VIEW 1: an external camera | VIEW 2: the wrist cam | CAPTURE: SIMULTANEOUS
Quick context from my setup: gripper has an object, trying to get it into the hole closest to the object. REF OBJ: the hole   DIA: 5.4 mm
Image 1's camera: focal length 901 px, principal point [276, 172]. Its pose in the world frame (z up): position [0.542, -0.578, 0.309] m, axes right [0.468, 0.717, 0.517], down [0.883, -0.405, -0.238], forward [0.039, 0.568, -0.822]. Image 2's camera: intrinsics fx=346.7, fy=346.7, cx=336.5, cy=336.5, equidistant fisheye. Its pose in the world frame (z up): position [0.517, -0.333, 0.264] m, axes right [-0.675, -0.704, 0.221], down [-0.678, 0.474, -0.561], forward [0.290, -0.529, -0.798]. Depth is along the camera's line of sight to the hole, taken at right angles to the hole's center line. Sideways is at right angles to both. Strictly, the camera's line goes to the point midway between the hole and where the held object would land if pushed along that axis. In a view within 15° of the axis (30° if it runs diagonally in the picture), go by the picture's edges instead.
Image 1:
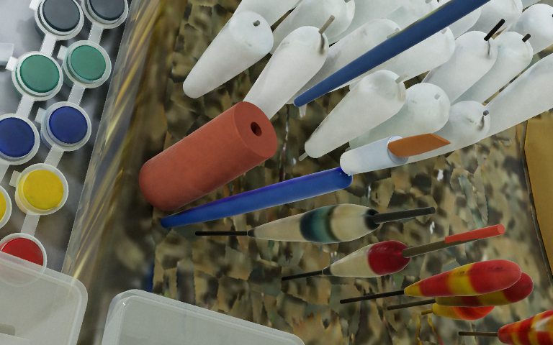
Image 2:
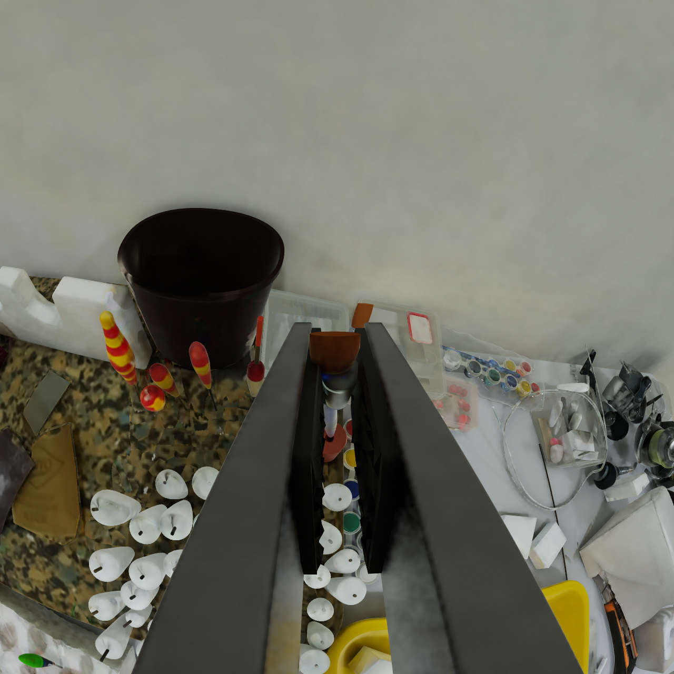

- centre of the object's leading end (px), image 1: [294, 104]
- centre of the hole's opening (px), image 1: [256, 129]
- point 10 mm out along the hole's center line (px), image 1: [278, 115]
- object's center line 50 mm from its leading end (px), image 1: [421, 28]
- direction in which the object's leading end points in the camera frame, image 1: [-0.70, 0.38, 0.61]
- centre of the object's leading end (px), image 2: [330, 434]
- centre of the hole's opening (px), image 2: [329, 437]
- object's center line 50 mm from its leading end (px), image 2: [330, 423]
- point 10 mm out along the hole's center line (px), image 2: [328, 437]
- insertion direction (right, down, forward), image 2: [0.04, 0.29, 0.96]
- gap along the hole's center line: 18.6 mm
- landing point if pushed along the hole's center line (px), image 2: [332, 435]
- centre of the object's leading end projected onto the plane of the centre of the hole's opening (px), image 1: [252, 130]
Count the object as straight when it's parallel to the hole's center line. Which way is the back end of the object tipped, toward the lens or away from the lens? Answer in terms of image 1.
Toward the lens
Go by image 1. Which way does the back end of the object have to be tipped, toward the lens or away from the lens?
Away from the lens
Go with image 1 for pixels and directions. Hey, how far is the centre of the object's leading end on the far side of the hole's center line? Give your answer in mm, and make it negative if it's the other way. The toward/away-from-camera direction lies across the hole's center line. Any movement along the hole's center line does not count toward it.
-2.5
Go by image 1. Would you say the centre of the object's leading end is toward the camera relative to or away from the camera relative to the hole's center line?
toward
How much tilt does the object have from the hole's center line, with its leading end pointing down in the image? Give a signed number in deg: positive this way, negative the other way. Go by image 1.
-1
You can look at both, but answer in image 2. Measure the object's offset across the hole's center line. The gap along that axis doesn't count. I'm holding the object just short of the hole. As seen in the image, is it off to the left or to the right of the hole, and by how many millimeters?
To the right, 1.9 mm
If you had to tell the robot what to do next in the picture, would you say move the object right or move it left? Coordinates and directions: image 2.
I'd say move it left.
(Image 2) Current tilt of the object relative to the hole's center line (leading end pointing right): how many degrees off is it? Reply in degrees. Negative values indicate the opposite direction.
-3
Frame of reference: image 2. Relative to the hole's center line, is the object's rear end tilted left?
no
